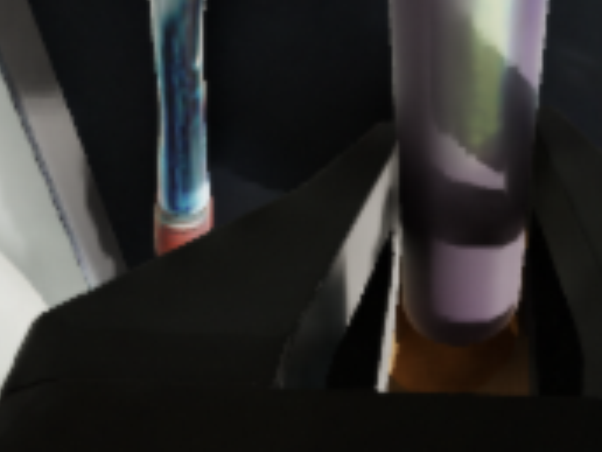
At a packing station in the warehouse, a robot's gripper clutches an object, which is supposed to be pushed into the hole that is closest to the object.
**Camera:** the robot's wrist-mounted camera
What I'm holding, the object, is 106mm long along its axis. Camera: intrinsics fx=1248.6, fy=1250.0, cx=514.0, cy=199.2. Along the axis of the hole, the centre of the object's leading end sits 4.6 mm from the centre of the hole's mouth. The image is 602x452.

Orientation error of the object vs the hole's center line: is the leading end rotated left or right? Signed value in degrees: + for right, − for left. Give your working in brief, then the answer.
Leading end at (458, 296)
50 mm back along its center line: (465, 65)
If it were straight, that would be at (412, 85)
The difference has a component of 56.7 px right
At about 8.78 px/mm, that's 56.7 / 8.78 = 6.5 mm
Its tail end leans asin(6.5 / 50) = 7° that way, so its leading end points left
So: -7

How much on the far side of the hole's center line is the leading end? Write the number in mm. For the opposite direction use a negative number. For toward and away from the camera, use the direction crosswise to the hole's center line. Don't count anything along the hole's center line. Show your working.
Leading end at (458, 296), hole at (446, 331)
Gap along the axis ≈ 4.6 mm
Pushed straight in, it lands at (461, 310)
Its miss has a component of 16.0 px to the far side
Scale that way ≈ 5.93 px/mm
Offset = 16.0 / 5.93 = 2.7 mm
So: 2.7

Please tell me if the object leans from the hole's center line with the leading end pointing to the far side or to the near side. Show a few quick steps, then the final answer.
Leading end at (458, 296)
50 mm back along its center line: (465, 65)
If it were straight, that would be at (412, 85)
The difference has a component of 10.0 px to the far side
At about 6.85 px/mm, that's 10.0 / 6.85 = 1.5 mm
Its tail end leans asin(1.5 / 50) = 2° that way, so its leading end points to the near side
So: Near side

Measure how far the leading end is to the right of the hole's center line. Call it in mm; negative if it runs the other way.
3.0

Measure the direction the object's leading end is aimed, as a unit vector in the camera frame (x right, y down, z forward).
[-0.05, 0.59, 0.81]

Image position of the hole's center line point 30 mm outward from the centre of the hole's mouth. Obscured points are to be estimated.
(419, 225)
